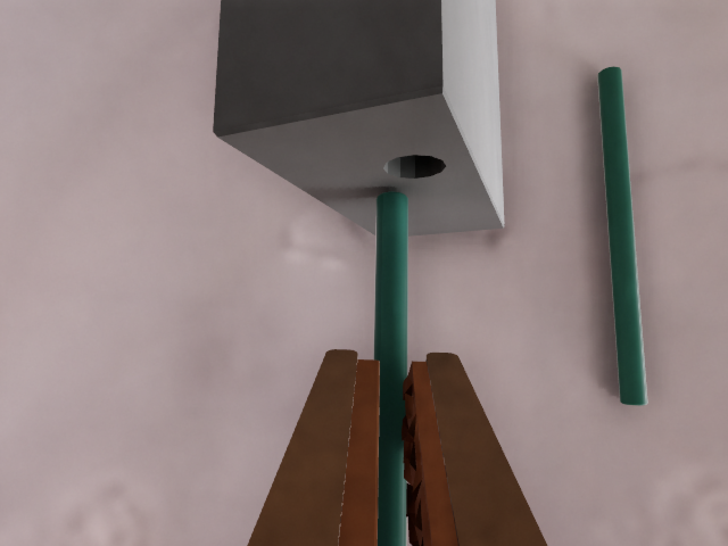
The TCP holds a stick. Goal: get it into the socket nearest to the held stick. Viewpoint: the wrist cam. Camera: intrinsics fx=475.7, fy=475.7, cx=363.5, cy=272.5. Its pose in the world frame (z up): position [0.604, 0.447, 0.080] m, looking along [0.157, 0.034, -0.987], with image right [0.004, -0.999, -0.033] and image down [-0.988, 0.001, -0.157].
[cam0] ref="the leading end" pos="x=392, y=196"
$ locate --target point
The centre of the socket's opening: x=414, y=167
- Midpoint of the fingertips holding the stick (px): x=390, y=396
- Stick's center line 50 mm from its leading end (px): x=388, y=544
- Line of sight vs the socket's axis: 68.6 degrees
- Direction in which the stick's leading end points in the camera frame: [0.02, -0.98, 0.22]
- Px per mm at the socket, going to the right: 7.3
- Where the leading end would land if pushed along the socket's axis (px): x=392, y=190
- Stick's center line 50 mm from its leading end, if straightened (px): x=393, y=536

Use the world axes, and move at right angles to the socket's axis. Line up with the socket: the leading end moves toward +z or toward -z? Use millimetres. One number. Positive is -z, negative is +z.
-9.6

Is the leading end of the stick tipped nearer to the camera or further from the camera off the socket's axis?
Further

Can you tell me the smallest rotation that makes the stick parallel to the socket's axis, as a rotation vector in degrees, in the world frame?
[0, -4, 1]

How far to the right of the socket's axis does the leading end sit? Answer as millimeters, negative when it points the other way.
-3.3

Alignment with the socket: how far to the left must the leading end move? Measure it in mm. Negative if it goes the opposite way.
-3.3

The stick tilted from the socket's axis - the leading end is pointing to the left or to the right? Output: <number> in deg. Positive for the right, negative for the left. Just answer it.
0.7

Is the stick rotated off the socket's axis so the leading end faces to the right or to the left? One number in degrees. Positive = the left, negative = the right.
-0.7

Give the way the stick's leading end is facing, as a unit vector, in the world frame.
[1.00, -0.02, -0.06]

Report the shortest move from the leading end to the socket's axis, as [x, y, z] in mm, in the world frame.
[0.0, -2.8, 9.6]

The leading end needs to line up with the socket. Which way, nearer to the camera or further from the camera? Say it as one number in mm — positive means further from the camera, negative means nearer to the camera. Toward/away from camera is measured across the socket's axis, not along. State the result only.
-9.4

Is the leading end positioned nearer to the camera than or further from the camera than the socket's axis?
Further
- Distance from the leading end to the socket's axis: 10.0 mm
